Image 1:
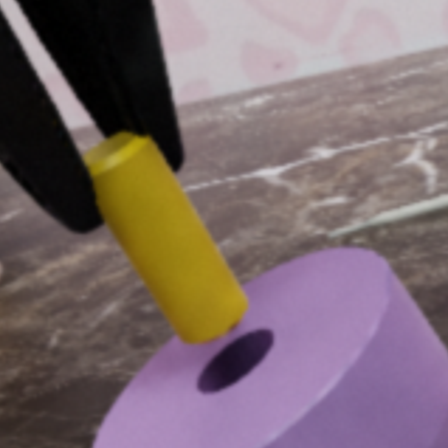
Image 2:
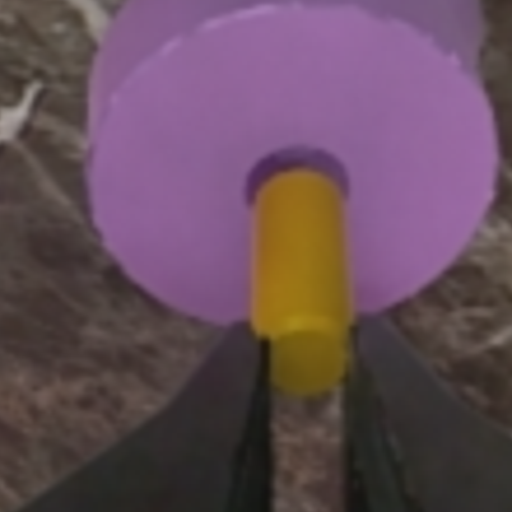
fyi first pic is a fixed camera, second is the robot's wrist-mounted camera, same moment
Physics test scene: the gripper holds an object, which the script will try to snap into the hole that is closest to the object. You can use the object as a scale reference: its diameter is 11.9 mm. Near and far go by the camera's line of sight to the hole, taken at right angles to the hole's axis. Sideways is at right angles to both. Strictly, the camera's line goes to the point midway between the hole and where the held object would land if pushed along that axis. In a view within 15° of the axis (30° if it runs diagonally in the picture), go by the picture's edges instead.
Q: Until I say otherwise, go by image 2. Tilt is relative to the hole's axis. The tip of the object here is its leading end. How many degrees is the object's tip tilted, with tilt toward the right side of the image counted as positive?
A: 4°
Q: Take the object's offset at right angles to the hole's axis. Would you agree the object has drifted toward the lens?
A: Yes
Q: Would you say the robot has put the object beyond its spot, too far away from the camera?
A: No
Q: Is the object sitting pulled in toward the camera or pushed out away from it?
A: Pulled in toward the camera, 4 mm.
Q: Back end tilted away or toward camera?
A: toward
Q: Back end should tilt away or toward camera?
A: away
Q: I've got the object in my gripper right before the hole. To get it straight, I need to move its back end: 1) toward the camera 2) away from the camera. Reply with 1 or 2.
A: 2
